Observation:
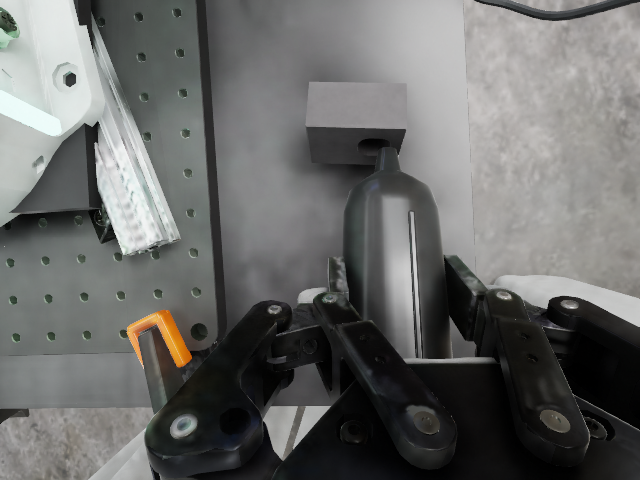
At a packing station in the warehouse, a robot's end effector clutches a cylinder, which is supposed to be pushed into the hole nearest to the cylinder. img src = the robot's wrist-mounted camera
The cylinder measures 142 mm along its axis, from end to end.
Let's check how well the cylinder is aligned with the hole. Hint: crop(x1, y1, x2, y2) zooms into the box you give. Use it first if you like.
crop(320, 120, 470, 270)
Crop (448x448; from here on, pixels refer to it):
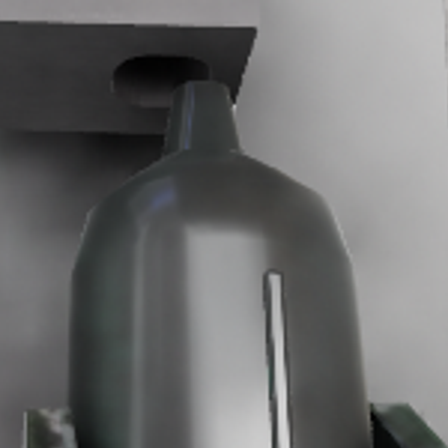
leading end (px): (199, 94)
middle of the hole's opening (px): (161, 82)
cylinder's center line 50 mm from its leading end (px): (208, 368)
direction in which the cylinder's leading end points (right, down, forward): [0.03, -0.96, 0.29]
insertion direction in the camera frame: [0.06, -0.95, 0.29]
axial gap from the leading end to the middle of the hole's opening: 4.0 mm
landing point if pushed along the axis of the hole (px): (199, 74)
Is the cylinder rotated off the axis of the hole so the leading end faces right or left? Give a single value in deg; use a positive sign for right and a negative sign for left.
-2
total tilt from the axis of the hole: 2 degrees
